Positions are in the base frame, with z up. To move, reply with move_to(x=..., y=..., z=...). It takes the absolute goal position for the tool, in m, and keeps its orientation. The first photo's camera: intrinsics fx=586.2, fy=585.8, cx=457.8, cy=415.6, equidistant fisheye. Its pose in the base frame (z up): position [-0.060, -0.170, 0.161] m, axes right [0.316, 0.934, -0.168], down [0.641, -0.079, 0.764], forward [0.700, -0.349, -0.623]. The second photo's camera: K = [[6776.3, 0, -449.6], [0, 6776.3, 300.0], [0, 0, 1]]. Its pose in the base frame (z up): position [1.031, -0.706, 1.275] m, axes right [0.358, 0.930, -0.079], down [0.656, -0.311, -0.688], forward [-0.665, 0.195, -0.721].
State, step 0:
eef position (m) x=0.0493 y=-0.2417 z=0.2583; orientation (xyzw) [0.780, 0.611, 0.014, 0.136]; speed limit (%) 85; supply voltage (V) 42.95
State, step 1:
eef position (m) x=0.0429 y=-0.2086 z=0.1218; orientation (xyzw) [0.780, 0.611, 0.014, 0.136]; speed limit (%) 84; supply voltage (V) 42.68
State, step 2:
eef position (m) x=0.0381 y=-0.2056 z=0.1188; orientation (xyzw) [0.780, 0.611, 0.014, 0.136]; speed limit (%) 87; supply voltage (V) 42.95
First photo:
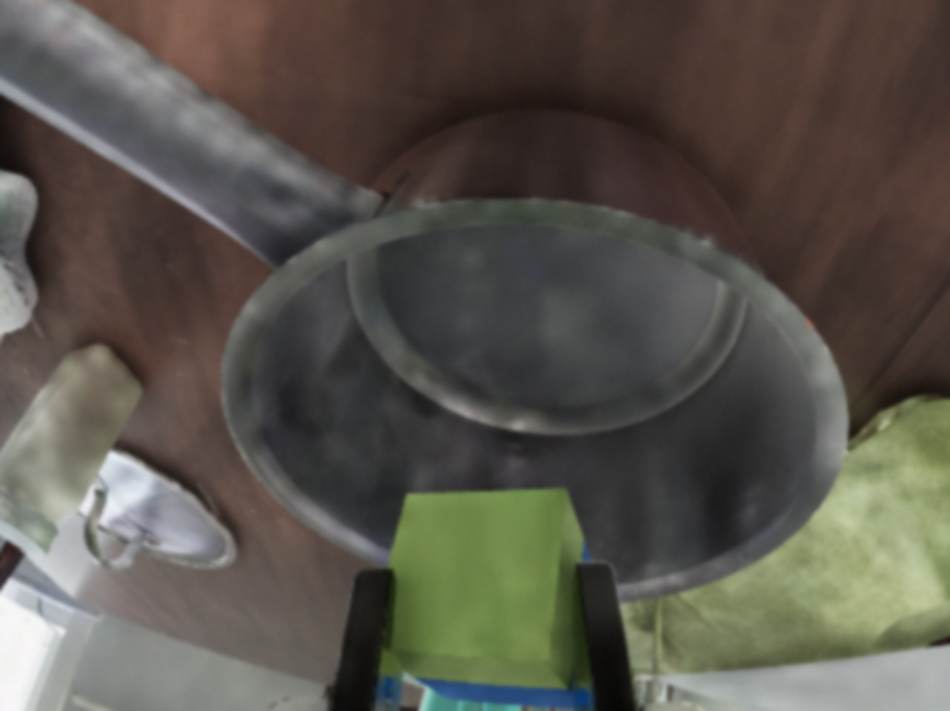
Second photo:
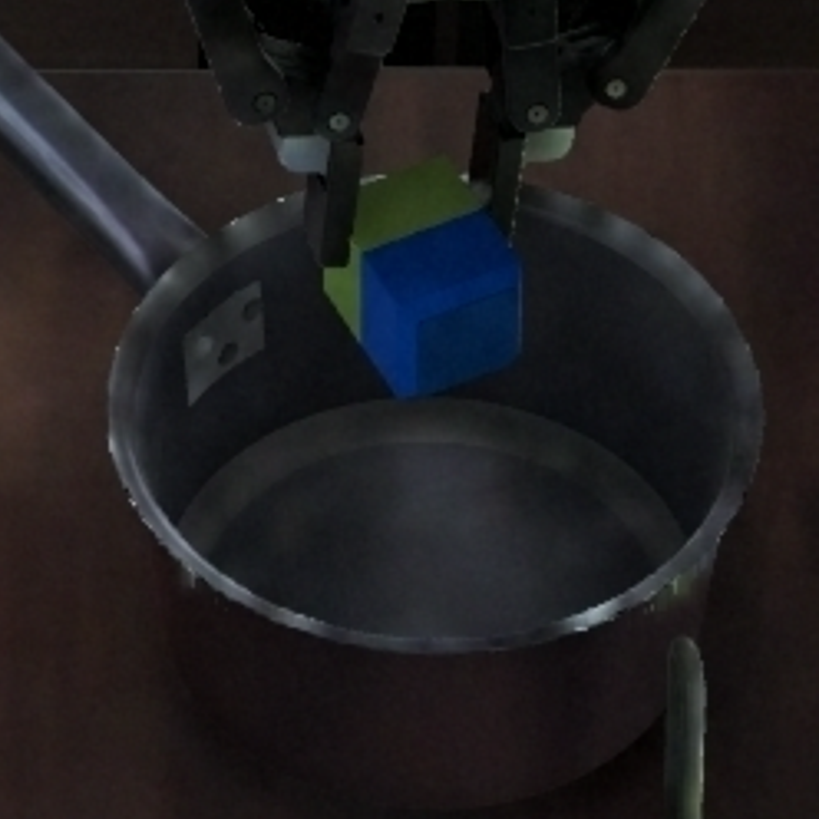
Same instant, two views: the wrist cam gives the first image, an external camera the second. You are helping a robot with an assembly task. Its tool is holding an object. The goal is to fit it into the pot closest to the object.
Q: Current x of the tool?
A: 0.0381 m

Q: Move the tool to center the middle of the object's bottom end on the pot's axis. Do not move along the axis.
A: move_to(x=0.0463, y=-0.2068, z=0.1188)

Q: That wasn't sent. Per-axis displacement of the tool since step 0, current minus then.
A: x=-0.0112 y=0.0361 z=-0.1395

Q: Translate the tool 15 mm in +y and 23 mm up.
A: move_to(x=0.0381, y=-0.1906, z=0.1418)
